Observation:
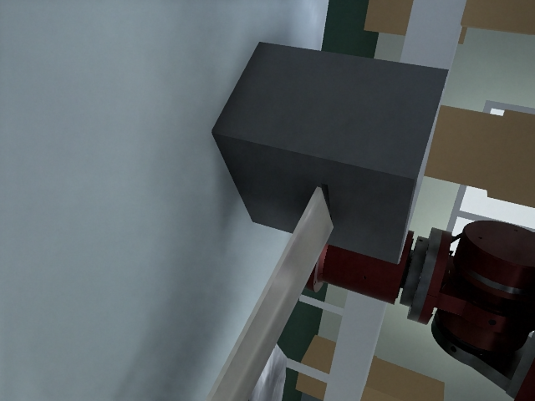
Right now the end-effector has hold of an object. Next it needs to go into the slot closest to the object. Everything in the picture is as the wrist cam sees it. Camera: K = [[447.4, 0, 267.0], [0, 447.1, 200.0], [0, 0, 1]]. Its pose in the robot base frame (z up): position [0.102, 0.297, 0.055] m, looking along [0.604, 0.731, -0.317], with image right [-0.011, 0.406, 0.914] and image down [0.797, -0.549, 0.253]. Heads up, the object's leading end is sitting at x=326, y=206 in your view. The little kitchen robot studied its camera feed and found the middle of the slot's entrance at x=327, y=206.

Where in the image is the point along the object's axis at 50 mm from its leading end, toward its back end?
x=243, y=373
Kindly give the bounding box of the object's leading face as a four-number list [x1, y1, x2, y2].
[318, 183, 333, 227]
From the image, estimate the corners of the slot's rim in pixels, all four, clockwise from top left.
x=321, y=183, x=327, y=184, x=332, y=225, x=326, y=224
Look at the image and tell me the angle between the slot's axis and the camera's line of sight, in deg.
65°
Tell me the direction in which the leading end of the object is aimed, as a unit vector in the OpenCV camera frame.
[0.46, -0.81, 0.37]
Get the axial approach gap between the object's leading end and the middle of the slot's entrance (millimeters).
1 mm
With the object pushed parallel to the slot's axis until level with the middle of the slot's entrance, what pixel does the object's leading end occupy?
x=328, y=203
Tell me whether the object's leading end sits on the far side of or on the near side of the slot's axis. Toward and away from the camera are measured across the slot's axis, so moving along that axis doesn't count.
Near side
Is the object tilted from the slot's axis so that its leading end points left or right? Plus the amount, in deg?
Right, 6°
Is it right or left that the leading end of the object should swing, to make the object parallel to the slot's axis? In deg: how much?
Left, 6°
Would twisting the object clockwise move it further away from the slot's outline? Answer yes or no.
No
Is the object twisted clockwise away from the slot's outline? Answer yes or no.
No
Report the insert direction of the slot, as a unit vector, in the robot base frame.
[-0.44, 0.90, 0.00]
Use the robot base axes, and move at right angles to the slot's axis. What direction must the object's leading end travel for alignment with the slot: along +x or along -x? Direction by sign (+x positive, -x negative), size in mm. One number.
2
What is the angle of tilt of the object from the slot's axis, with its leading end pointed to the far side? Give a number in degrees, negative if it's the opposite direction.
-1
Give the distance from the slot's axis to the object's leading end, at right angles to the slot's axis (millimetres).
2 mm
